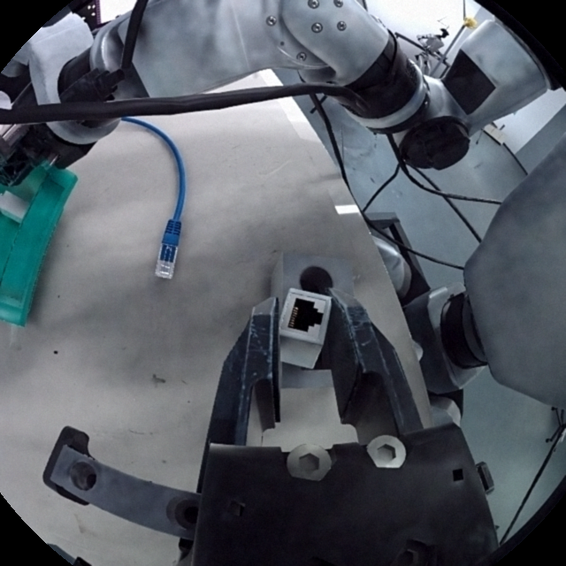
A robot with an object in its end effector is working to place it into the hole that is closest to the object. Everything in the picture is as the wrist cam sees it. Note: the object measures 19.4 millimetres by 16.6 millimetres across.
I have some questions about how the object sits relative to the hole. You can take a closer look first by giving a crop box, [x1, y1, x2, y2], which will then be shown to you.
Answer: [220, 280, 360, 420]
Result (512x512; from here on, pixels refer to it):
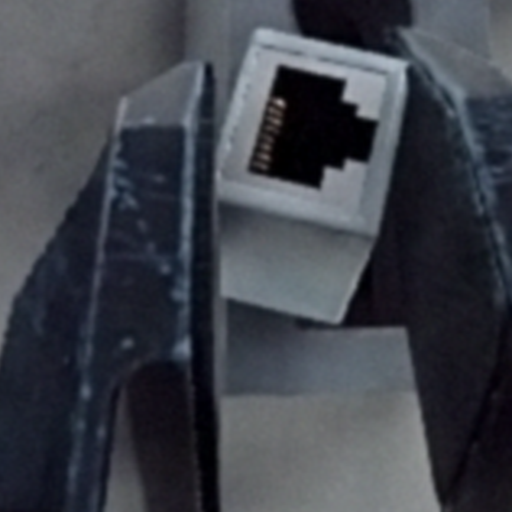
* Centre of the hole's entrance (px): (361, 250)
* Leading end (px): (293, 241)
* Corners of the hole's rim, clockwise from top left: (294, 171), (421, 174), (426, 326), (295, 329)
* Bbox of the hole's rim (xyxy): [294, 171, 426, 329]
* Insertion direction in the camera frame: [-0.21, 0.34, 0.92]
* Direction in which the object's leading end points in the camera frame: [0.01, 0.55, 0.84]
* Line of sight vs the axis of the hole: 21.2°
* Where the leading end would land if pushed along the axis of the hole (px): (282, 245)
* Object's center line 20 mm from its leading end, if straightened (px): (344, 223)
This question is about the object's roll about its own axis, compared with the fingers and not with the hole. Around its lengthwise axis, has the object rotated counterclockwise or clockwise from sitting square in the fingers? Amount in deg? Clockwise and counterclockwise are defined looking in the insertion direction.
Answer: 15.9° clockwise
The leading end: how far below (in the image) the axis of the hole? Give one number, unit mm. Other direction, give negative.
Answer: -3.8
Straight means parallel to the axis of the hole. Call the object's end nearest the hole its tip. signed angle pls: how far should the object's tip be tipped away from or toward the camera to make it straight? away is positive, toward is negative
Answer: -9.1°
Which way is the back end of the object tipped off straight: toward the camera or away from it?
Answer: The back end is tipped toward the camera.
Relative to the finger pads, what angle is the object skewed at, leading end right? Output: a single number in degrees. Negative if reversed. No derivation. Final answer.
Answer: +0.5
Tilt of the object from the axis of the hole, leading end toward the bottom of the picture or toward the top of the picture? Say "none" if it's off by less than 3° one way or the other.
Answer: Down
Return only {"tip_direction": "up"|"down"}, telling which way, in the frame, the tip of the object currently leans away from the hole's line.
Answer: {"tip_direction": "down"}
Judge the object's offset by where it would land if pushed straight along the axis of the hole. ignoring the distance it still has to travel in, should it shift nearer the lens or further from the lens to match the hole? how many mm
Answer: further from the lens, 10.9 mm
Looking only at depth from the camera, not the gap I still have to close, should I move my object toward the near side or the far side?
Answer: Toward the far side.
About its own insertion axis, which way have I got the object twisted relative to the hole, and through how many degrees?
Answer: Clockwise, through 16.4 degrees.
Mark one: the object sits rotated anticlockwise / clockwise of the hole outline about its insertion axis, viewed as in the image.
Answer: clockwise
